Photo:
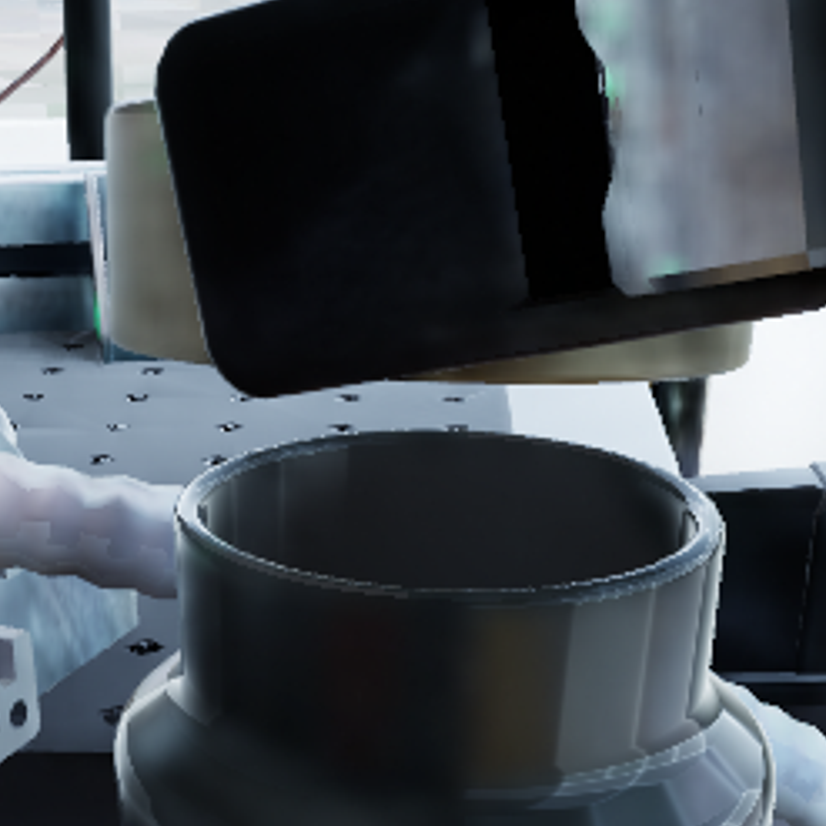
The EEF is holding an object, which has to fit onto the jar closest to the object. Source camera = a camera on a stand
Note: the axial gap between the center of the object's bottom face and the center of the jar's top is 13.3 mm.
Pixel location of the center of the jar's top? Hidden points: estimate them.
[443, 497]
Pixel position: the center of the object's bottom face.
[421, 349]
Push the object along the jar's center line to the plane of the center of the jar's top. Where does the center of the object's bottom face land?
[417, 517]
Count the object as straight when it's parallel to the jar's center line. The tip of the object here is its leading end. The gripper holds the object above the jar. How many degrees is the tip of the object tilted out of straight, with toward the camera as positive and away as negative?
+8.0°
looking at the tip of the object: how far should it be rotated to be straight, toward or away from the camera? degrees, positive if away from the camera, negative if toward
+8.0°
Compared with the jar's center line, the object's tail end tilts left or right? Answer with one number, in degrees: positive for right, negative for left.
1.8
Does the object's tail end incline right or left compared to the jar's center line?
Right
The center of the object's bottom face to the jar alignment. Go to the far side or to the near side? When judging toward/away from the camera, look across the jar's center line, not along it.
Far side
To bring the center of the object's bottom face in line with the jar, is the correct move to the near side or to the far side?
Far side
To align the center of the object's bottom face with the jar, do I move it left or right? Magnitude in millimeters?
2 mm right
